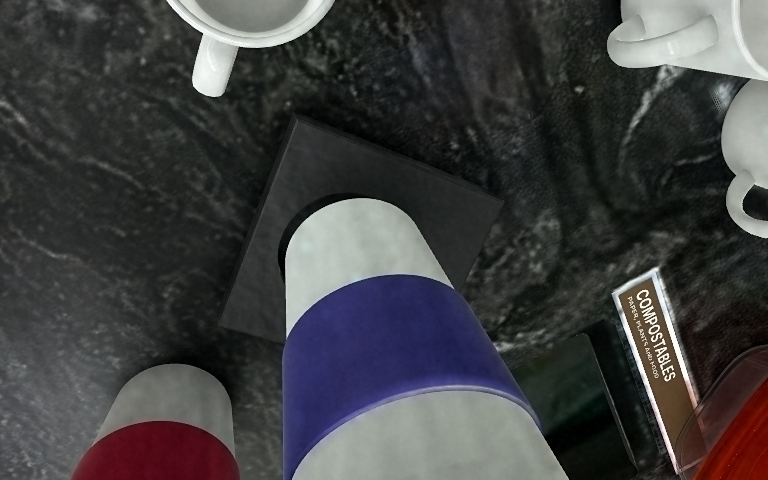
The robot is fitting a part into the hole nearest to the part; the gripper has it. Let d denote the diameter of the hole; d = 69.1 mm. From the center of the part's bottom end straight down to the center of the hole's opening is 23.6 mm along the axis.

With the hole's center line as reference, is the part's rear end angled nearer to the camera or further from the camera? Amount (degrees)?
Further, 16°

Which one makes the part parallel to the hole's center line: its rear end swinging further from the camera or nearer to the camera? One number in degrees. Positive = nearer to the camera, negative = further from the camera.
16

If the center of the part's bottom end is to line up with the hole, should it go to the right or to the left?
Left

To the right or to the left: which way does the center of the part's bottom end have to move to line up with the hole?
Left

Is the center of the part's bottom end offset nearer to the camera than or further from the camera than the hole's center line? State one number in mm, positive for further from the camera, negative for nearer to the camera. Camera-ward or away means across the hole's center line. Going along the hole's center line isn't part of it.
-10.0

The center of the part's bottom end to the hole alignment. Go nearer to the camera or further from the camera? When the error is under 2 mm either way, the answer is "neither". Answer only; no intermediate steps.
Further
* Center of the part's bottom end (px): (353, 252)
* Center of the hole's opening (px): (344, 256)
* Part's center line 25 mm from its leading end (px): (363, 286)
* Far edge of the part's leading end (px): (372, 297)
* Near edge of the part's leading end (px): (331, 202)
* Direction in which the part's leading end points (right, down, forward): [-0.21, -0.59, 0.78]
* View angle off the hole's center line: 23°
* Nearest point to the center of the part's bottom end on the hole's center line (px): (351, 274)
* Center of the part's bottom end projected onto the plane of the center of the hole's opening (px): (346, 236)
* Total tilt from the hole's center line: 17°
